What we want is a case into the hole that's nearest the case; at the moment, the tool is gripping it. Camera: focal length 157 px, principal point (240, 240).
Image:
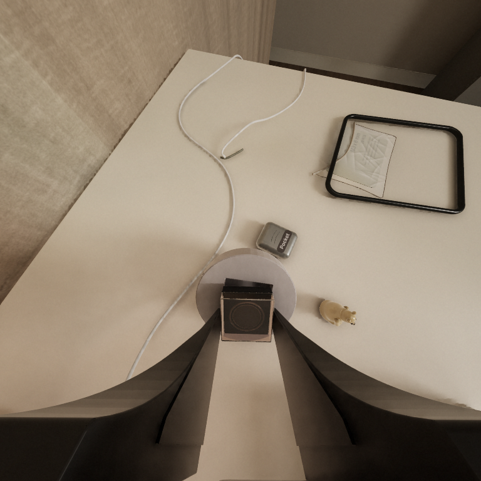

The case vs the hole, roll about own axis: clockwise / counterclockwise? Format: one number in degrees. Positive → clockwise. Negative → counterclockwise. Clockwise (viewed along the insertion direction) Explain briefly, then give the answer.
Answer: Across its leading end, its midline runs from (223, 305) to (269, 306)
Matched to the hole, that would run from (223, 303) to (269, 309)
So it's rolled about 8° counterclockwise
Answer: -8
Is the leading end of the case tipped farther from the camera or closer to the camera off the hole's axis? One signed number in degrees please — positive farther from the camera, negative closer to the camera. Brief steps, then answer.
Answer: If it were straight, the case would be seen about 39° from end-on
It's seen about 39° from end-on
Its tail end leans 39 - 39 = 0°
Answer: 0
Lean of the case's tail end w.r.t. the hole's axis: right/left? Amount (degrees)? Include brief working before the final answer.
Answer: Leading end at (246, 306)
10 mm back along its center line: (246, 314)
If it were straight, that would be at (246, 314)
The difference has a component of 0.0 px left
At about 1.19 px/mm, that's 0.0 / 1.19 = 0.0 mm
Its tail end leans asin(0.0 / 10) = 0° that way
Answer: 0 degrees
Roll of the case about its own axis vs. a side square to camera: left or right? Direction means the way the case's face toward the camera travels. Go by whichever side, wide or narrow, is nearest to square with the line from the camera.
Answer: Right
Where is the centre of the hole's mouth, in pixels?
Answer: (245, 301)
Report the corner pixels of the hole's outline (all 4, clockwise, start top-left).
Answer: (225, 277), (273, 284), (264, 323), (219, 317)
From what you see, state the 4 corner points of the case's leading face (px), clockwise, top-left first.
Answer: (223, 285), (271, 286), (268, 325), (223, 324)
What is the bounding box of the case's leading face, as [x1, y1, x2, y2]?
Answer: [223, 285, 271, 325]
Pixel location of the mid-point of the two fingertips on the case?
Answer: (245, 311)
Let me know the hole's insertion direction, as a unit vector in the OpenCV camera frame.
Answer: [0.02, -0.27, 0.96]
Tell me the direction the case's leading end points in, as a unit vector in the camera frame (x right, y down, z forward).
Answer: [0.02, -0.28, 0.96]
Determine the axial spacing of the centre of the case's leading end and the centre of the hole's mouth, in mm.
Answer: 3.3
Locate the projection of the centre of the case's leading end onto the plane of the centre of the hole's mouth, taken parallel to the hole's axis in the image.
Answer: (246, 303)
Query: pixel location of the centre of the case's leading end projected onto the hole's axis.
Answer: (245, 304)
